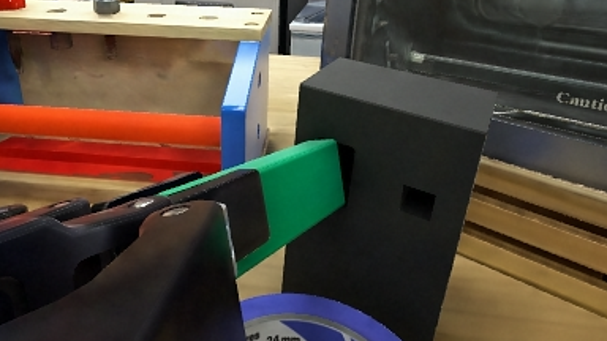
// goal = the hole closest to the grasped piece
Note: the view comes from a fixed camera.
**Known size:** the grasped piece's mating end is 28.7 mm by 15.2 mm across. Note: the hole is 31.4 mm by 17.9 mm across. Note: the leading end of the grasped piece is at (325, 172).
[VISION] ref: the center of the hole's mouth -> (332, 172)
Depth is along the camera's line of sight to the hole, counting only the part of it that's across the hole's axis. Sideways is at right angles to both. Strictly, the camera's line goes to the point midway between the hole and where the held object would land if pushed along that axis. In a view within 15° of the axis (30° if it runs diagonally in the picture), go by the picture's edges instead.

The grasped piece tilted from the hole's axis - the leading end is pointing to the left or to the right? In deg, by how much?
10 degrees right
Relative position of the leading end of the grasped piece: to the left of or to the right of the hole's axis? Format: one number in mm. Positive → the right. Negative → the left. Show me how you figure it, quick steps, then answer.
Leading end at (325, 172), hole at (332, 172)
Gap along the axis ≈ 3.6 mm
Pushed straight in, it lands at (328, 168)
Its miss has a component of 5.3 px to the left
Scale that way ≈ 2.31 px/mm
Offset = 5.3 / 2.31 = 2.3 mm
Final answer: -2.3
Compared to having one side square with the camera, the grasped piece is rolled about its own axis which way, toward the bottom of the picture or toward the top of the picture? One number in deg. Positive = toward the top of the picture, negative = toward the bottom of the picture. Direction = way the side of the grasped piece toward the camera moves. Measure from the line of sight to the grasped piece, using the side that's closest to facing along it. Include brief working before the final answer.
Across its leading end, its midline runs from (321, 139) to (330, 204)
Square to the camera, that would run from (310, 142) to (341, 202)
So it's rolled about 23° toward the bottom of the picture
Final answer: -23
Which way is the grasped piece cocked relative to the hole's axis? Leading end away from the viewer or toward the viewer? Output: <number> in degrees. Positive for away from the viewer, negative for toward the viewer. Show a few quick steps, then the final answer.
Leading end at (325, 172)
30 mm back along its center line: (290, 190)
If it were straight, that would be at (294, 207)
The difference has a component of 8.7 px toward the viewer
At about 1.95 px/mm, that's 8.7 / 1.95 = 4.5 mm
Its back end leans asin(4.5 / 30) = 9° that way, so its leading end points away from the viewer
Final answer: 9
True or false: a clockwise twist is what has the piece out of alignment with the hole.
False
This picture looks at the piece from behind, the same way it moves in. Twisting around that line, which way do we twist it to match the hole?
Clockwise.
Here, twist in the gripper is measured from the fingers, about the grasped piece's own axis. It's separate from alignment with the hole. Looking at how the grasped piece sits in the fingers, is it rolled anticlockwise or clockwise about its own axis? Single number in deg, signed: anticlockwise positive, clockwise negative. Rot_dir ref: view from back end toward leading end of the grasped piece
-2
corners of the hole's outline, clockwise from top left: (317, 136), (355, 148), (346, 209), (310, 195)
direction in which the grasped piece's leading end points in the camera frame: [0.56, -0.05, 0.83]
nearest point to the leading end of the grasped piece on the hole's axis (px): (328, 176)
